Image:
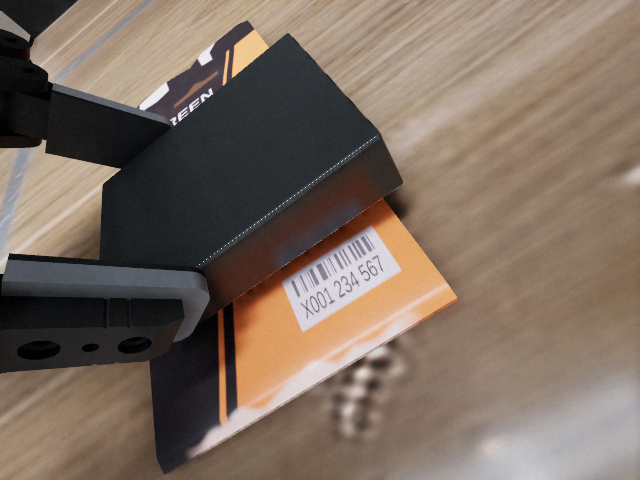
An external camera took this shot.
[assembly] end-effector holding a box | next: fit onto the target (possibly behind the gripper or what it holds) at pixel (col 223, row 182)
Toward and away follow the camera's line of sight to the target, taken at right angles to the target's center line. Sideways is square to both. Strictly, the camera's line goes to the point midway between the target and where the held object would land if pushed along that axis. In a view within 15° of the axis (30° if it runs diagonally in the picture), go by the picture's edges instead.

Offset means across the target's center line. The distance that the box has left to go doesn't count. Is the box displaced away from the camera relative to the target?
No
